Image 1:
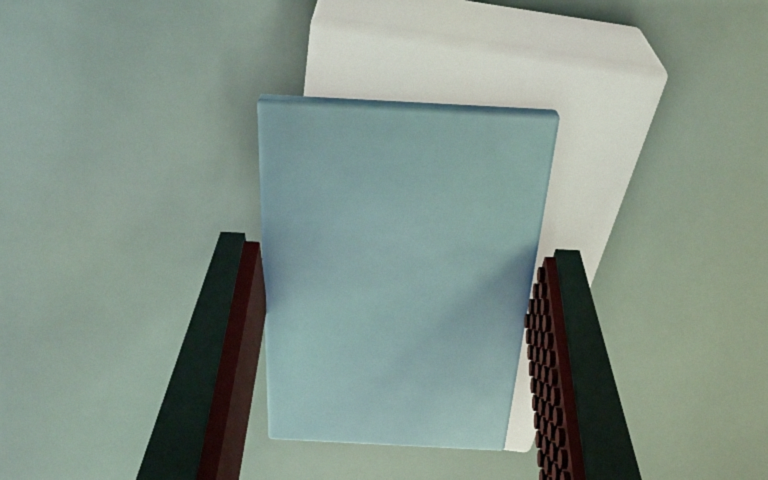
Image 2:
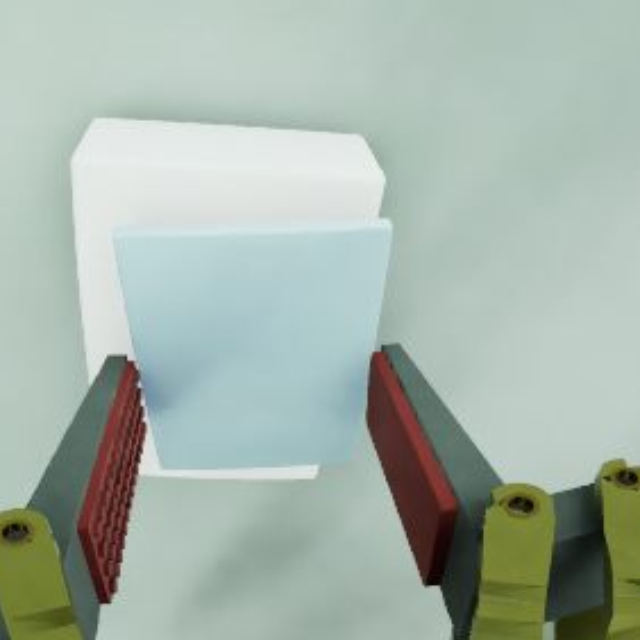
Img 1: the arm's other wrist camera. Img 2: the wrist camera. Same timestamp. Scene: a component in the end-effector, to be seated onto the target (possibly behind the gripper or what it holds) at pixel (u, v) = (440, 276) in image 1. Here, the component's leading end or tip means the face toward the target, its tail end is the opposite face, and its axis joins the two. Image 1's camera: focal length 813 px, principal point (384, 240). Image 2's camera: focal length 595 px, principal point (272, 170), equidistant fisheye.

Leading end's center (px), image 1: (396, 288)
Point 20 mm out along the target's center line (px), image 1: (442, 338)
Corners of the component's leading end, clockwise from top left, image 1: (259, 92), (557, 108), (502, 441), (270, 429)
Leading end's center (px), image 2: (254, 365)
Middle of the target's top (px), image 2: (216, 359)
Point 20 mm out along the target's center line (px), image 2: (216, 420)
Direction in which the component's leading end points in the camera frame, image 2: [-0.07, -0.49, 0.87]
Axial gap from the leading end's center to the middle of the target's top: 4 mm
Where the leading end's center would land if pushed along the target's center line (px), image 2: (254, 355)
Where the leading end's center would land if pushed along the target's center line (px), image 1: (396, 278)

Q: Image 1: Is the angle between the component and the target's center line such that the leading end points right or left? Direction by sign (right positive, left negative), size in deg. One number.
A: -1

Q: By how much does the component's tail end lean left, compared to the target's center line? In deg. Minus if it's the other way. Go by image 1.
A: -1

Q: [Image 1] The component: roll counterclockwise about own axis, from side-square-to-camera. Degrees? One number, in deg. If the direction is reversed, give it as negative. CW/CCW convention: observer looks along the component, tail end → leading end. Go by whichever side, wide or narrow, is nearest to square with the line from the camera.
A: -2

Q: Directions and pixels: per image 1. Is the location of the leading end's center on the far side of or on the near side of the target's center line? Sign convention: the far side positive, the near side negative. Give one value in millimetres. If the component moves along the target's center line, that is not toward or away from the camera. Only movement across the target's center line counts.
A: 0

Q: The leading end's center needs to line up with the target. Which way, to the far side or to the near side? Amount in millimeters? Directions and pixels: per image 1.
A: 0 mm

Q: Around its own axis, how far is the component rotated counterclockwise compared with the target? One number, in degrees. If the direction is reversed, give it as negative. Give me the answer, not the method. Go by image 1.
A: +6

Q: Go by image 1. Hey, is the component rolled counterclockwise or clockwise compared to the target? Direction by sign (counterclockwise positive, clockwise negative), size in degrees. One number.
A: +6

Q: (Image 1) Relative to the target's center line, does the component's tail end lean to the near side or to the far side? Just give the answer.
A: Near side

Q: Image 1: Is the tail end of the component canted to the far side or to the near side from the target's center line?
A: Near side
